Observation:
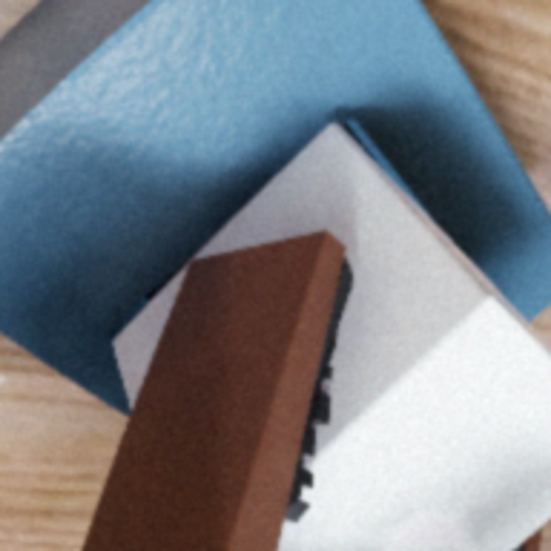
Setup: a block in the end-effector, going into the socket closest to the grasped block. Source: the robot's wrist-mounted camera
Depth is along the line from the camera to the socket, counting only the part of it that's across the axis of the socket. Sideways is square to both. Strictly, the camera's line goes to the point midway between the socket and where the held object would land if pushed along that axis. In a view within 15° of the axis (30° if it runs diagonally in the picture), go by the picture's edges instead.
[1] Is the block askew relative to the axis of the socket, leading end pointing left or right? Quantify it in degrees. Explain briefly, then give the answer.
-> Leading end at (310, 305)
50 mm back along its center line: (434, 503)
If it were straight, that would be at (437, 503)
The difference has a component of 2.5 px left
At about 6.93 px/mm, that's 2.5 / 6.93 = 0.4 mm
Its tail end leans asin(0.4 / 50) = 0° that way
=> 0 degrees
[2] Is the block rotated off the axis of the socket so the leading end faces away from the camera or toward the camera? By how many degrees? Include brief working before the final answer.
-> Leading end at (310, 305)
50 mm back along its center line: (434, 503)
If it were straight, that would be at (437, 503)
The difference has a component of 1.8 px toward the camera
At about 3.56 px/mm, that's 1.8 / 3.56 = 0.5 mm
Its tail end leans asin(0.5 / 50) = 1° that way, so its leading end points away from the camera
=> away, 1 degree
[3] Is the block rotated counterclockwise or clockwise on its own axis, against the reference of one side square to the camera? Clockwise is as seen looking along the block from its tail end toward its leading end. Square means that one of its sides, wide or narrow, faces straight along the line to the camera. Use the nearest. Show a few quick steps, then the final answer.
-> Across its leading end, its midline runs from (211, 400) to (417, 204)
Square to the camera, that would run from (187, 380) to (434, 230)
So it's rolled about 16° counterclockwise
=> counterclockwise
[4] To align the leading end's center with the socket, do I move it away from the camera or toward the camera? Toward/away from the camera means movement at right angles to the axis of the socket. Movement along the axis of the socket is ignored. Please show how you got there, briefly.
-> Leading end at (310, 305), socket at (312, 310)
Gap along the axis ≈ 3.3 mm
Pushed straight in, it lands at (304, 295)
Its miss has a component of 16.8 px toward the camera
Scale that way ≈ 3.91 px/mm
Offset = 16.8 / 3.91 = 4.3 mm
=> away
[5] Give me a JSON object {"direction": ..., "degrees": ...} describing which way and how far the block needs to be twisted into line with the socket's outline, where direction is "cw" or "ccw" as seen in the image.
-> {"direction": "cw", "degrees": 5}
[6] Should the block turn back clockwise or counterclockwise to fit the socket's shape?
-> clockwise
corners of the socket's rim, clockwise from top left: (104, 334), (352, 116), (486, 289), (284, 457)
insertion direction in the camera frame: [-0.44, -0.53, 0.73]
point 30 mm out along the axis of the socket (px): (378, 415)
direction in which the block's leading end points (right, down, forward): [-0.43, -0.52, 0.74]
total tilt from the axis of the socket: 1 degree
